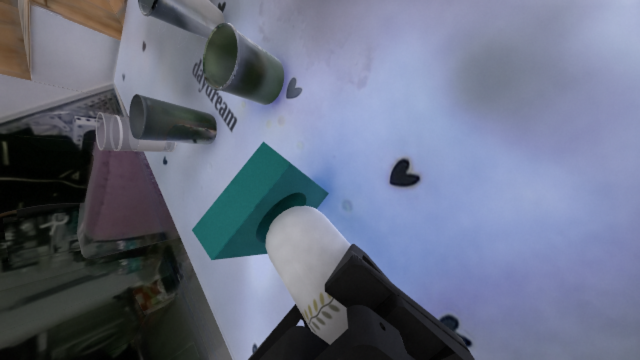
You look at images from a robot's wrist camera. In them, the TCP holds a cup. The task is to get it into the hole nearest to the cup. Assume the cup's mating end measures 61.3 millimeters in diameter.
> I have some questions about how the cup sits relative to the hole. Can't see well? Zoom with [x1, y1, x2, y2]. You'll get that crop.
[200, 150, 370, 320]
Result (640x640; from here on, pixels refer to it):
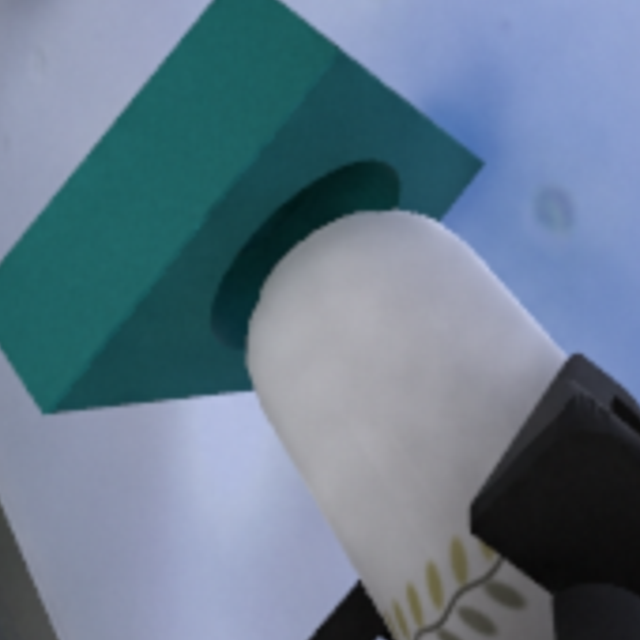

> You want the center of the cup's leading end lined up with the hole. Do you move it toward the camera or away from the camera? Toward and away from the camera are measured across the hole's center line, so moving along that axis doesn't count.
away

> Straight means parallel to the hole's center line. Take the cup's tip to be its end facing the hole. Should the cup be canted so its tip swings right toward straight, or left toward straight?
Left

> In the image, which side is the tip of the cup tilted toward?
Right
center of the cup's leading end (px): (327, 265)
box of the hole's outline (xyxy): [210, 160, 400, 348]
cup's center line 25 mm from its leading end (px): (382, 341)
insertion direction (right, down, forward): [-0.71, -0.56, 0.42]
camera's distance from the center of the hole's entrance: 20.5 cm
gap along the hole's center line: 8.4 mm
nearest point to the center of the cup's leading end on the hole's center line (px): (334, 276)
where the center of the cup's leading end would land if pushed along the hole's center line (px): (306, 244)
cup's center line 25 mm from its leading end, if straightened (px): (393, 332)
